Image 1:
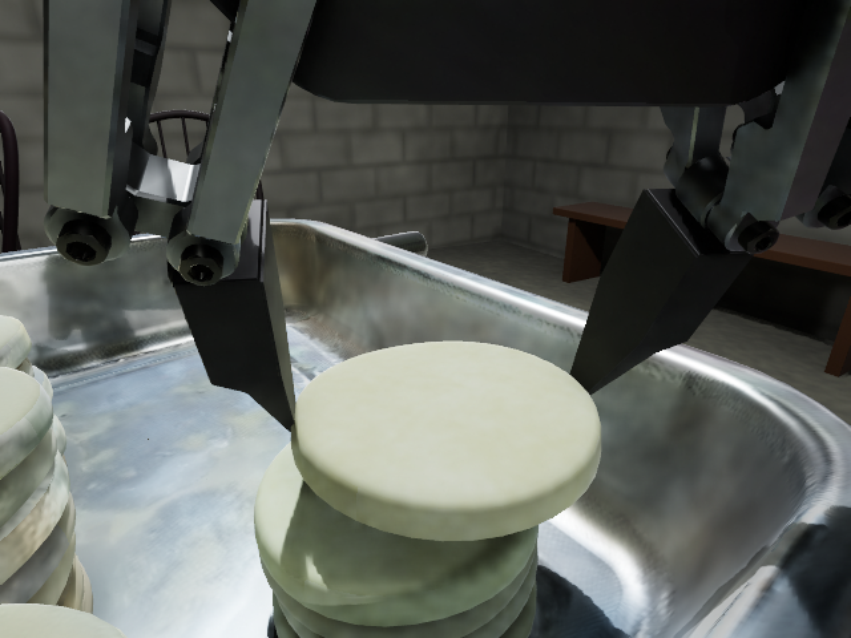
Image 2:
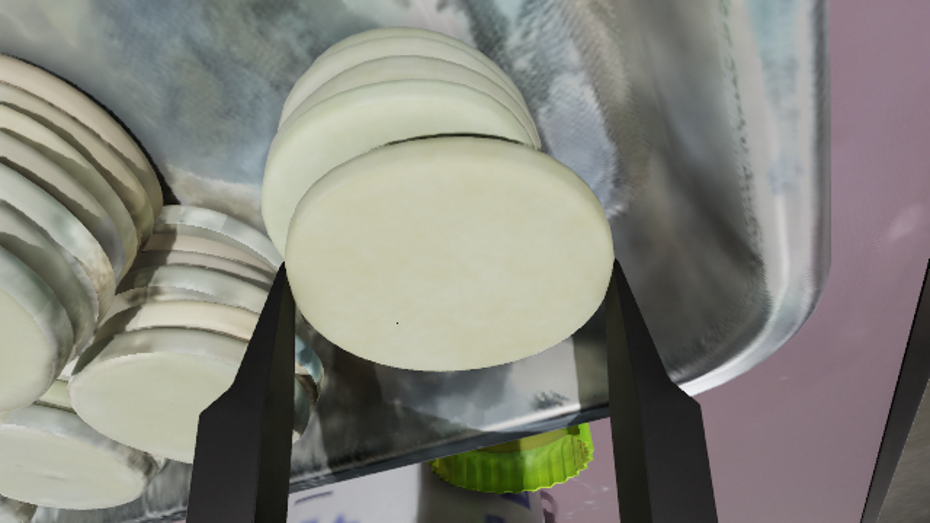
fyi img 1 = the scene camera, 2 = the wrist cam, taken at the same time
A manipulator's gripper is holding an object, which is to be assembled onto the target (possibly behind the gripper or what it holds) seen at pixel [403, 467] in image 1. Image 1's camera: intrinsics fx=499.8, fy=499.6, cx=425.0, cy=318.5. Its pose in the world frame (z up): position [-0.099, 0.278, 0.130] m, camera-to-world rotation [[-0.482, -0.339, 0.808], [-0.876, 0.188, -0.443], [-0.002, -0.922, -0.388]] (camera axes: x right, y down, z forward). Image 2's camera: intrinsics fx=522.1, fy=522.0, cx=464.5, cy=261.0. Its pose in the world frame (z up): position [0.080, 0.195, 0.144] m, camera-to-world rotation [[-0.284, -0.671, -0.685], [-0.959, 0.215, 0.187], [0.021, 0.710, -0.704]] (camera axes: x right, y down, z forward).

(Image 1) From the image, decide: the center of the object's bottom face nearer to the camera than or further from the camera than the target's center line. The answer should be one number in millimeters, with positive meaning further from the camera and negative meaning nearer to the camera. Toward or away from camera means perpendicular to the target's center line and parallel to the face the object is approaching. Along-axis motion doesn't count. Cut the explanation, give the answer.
1.6
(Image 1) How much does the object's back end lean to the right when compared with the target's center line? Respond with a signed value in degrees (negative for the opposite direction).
0.8
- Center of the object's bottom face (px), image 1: [444, 427]
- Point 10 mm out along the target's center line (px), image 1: [402, 436]
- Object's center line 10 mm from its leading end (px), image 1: [445, 394]
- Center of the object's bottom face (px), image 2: [450, 260]
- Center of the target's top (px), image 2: [408, 228]
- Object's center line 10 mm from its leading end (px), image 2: [451, 291]
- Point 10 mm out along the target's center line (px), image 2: [406, 255]
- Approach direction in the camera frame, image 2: [-0.02, -0.71, 0.70]
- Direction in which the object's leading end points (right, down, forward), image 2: [-0.03, -0.71, 0.70]
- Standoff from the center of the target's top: 11.3 mm
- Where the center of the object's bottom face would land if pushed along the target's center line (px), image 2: [450, 230]
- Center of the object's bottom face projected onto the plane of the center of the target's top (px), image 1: [443, 463]
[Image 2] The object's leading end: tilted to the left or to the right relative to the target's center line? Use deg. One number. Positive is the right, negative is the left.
-0.8
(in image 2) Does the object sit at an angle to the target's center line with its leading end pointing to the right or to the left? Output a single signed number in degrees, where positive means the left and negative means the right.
0.8
